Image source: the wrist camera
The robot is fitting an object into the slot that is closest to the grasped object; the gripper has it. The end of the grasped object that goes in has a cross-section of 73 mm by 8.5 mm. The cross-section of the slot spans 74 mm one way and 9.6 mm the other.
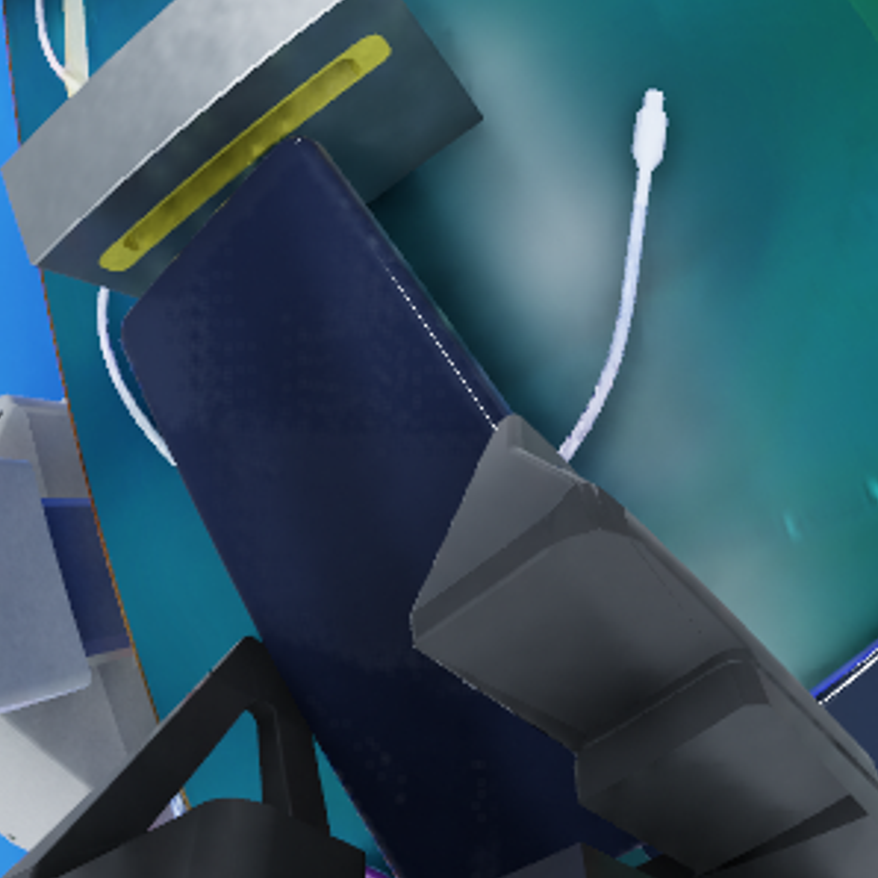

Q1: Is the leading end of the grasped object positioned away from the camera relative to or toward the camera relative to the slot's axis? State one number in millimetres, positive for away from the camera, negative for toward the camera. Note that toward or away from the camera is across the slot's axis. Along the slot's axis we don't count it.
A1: +9
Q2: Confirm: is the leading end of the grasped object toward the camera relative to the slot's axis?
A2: No
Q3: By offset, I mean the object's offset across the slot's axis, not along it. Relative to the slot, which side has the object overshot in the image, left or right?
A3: Left
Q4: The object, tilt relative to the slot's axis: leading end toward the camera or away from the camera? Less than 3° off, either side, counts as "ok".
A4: Away
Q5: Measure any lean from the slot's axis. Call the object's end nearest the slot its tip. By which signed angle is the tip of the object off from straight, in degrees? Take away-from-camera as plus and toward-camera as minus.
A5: +6°
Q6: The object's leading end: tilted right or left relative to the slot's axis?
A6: Left
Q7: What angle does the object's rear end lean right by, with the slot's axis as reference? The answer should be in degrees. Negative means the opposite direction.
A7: +2
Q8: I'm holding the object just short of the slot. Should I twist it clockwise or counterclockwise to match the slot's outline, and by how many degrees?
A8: Clockwise, 7 degrees.
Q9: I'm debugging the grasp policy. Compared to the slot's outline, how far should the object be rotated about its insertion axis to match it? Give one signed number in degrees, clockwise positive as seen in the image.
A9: 7°
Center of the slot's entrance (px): x=235, y=157
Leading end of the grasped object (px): x=205, y=234
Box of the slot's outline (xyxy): [125, 59, 359, 249]
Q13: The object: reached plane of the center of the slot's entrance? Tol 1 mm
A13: No
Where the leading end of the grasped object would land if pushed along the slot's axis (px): x=190, y=204
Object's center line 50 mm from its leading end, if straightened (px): x=292, y=405
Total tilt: 6°
